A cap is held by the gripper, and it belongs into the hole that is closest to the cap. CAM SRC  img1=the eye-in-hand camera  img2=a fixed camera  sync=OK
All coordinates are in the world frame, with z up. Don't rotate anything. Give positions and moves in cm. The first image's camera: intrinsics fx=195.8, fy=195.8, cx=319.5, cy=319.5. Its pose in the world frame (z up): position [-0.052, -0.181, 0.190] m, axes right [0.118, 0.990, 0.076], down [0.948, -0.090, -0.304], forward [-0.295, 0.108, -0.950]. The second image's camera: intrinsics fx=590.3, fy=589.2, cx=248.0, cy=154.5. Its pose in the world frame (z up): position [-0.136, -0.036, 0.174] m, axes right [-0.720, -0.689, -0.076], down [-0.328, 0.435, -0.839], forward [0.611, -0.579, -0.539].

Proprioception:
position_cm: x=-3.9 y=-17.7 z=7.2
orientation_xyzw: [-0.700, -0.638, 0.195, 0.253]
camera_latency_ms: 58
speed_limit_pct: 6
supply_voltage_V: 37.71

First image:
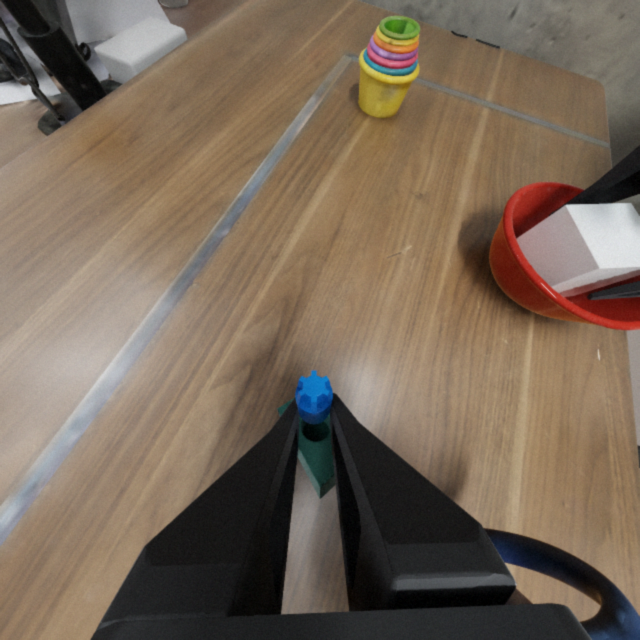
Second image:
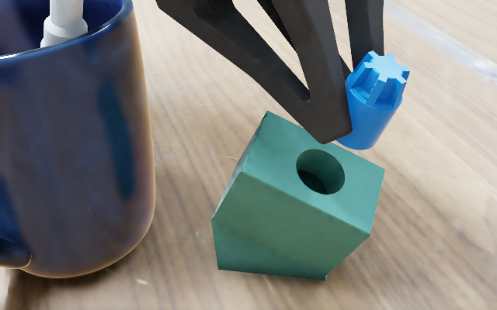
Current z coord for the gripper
7.2 cm
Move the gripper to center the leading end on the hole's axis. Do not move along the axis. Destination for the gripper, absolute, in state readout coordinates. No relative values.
x=-3.9 y=-17.6 z=7.2
